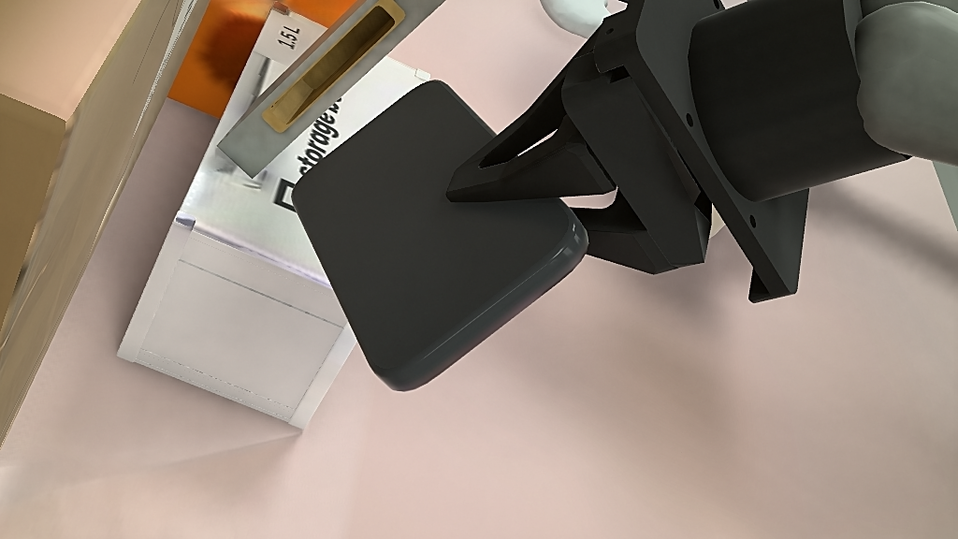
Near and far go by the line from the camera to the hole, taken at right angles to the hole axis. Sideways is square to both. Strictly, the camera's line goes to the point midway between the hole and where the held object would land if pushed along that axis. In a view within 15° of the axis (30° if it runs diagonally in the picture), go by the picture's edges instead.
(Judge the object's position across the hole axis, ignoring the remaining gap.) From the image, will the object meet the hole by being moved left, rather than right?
Yes
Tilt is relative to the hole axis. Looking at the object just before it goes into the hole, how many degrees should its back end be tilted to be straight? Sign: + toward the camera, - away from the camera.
-26°
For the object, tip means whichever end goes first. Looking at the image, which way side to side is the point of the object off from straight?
Left
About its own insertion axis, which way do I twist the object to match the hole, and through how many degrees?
Counterclockwise, through 12 degrees.
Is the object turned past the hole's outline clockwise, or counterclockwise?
clockwise
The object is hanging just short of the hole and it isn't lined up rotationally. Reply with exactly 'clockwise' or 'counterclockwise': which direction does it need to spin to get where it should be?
counterclockwise
